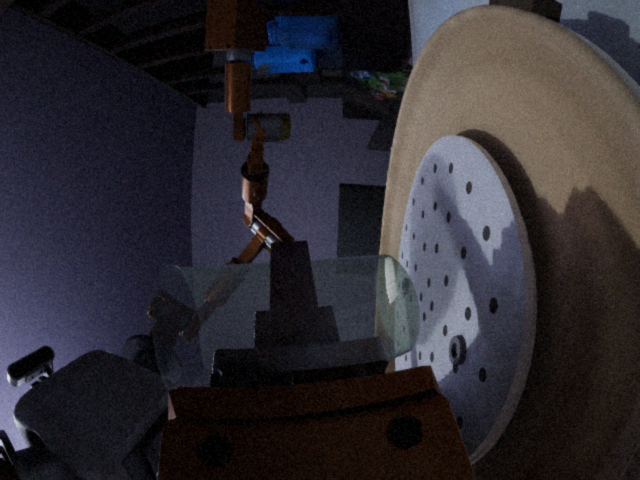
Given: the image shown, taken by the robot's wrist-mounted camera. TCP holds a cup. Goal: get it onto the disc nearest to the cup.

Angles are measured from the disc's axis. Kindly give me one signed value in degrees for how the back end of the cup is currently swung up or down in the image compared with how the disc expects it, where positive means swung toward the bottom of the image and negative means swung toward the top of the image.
+14°
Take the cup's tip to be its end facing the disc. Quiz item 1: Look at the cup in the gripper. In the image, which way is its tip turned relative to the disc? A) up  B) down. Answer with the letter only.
A
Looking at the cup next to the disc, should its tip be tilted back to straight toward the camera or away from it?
Its tip should be tilted back toward the camera.
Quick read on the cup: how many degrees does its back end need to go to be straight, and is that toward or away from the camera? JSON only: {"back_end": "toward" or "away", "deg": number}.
{"back_end": "away", "deg": 14}
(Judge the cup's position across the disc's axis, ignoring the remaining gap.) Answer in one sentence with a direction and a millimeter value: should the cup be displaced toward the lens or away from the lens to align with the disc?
It should be displaced 9.3 mm toward the lens.
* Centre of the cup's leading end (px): (395, 303)
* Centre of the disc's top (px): (425, 302)
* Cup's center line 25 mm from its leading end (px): (352, 313)
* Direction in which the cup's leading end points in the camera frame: [0.97, -0.15, 0.21]
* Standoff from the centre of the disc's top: 14.9 mm
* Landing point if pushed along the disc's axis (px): (420, 304)
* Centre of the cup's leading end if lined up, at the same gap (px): (398, 301)
